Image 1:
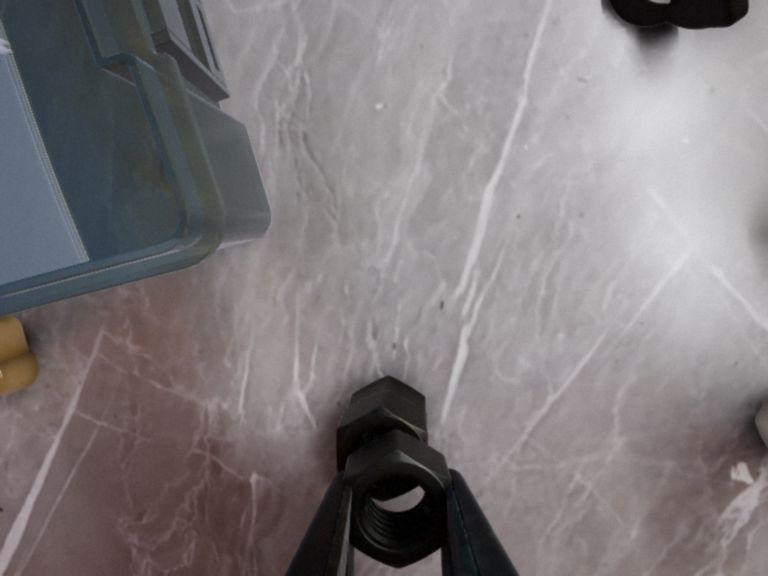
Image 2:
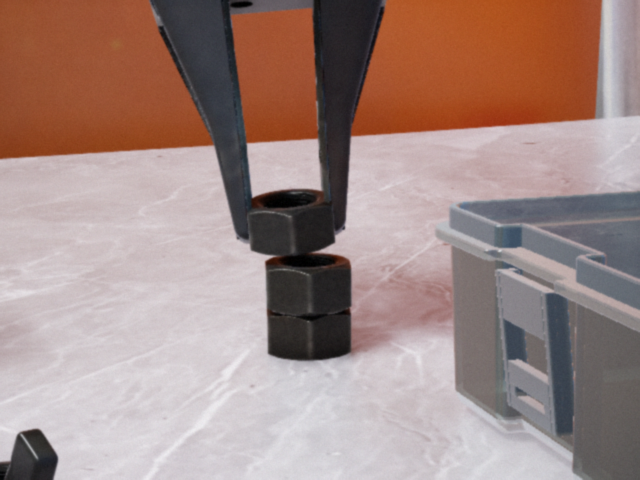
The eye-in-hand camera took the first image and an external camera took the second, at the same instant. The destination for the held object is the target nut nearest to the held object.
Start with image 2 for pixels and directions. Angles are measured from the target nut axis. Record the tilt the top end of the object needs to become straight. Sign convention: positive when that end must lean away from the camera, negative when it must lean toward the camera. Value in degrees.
6°
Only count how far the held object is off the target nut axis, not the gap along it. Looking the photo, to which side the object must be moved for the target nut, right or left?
Right
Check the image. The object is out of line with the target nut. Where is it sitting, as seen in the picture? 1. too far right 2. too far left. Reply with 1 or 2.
2
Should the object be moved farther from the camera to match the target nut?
No
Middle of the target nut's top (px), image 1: (381, 457)
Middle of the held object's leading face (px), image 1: (396, 480)
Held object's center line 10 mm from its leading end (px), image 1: (397, 504)
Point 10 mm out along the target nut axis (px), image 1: (377, 481)
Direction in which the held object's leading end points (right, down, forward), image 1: [0.01, -0.06, 1.00]
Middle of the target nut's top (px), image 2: (307, 260)
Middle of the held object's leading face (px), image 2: (292, 244)
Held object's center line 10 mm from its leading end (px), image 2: (289, 209)
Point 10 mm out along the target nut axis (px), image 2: (307, 225)
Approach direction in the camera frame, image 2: [0.01, 0.98, 0.19]
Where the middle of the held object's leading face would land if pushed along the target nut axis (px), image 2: (292, 258)
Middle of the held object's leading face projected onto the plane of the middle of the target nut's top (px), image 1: (397, 470)
